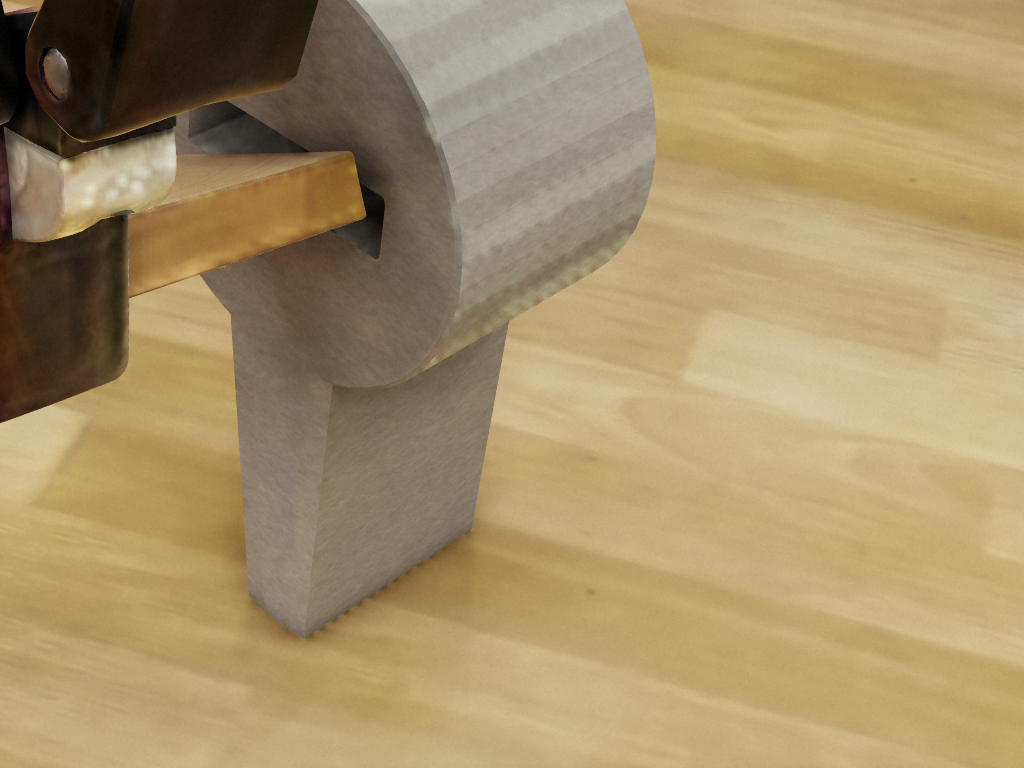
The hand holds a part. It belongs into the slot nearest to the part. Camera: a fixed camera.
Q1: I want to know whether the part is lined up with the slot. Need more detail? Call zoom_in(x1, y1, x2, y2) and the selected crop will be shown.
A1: zoom_in(160, 0, 590, 430)
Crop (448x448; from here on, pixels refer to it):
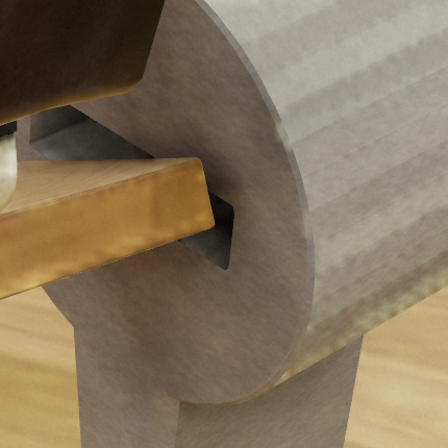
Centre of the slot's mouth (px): x=127, y=175
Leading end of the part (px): x=119, y=190
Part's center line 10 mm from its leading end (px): x=64, y=207
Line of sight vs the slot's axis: 55 deg
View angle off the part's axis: 52 deg
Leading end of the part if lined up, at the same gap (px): x=105, y=186
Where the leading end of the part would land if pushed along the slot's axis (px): x=142, y=179

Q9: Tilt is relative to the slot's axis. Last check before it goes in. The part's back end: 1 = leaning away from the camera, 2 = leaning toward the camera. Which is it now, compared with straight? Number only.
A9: 2

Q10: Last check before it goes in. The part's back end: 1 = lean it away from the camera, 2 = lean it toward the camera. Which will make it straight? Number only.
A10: 1

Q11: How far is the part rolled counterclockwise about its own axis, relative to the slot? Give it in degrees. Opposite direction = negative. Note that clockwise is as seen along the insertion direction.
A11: +27

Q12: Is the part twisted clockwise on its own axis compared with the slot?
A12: No

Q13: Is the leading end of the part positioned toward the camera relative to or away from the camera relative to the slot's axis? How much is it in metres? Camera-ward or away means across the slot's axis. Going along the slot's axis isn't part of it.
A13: 0.0028 m toward

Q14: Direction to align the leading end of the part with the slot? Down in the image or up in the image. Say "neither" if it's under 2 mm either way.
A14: neither

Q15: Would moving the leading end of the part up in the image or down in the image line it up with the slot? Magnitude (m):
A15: 0.0014 m up

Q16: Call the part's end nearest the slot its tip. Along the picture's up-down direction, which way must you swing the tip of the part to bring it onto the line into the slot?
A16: Upward
